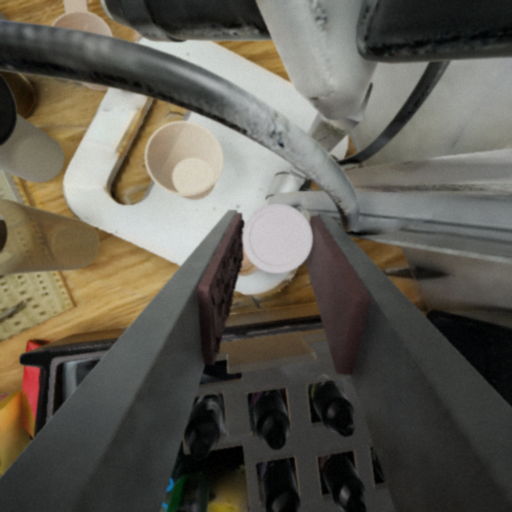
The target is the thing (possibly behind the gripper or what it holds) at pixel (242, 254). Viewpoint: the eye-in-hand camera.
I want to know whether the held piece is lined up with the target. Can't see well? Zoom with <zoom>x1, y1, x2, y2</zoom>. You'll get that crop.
<zoom>180, 170, 330, 320</zoom>
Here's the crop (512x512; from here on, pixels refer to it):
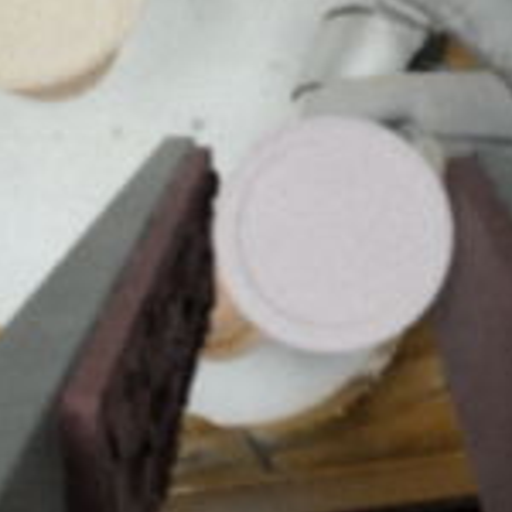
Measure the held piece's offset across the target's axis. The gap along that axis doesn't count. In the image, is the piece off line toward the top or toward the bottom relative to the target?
Toward the top
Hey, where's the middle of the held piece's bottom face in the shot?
(330, 240)
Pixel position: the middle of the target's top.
(213, 287)
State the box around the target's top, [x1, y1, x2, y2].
[136, 212, 288, 363]
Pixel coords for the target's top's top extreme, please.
(213, 211)
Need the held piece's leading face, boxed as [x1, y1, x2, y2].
[216, 128, 444, 354]
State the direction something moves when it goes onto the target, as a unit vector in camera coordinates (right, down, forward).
[-0.09, 0.03, 1.00]
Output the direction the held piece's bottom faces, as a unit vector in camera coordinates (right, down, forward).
[0.03, 0.09, 1.00]
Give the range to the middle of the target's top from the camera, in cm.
12.0 cm
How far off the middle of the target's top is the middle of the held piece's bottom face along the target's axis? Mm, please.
Hard to tell from nearly end-on: about 29 to 42 mm. A look from the side would settle it.
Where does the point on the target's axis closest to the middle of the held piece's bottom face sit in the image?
(224, 275)
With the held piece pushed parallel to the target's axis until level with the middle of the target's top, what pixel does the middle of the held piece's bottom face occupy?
(290, 262)
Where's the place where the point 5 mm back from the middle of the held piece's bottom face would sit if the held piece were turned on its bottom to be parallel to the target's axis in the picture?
(338, 235)
